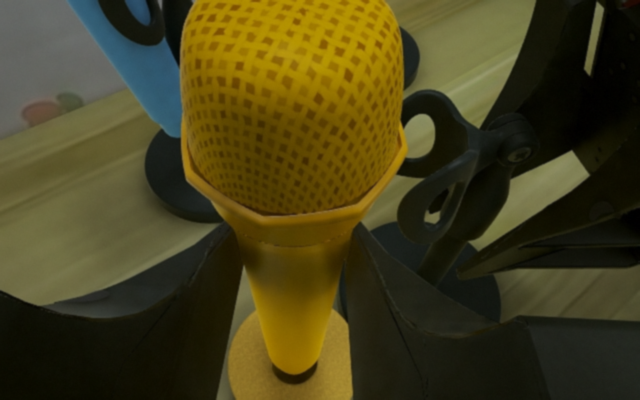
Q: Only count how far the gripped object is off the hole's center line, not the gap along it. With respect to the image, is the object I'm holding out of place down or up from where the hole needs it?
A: up
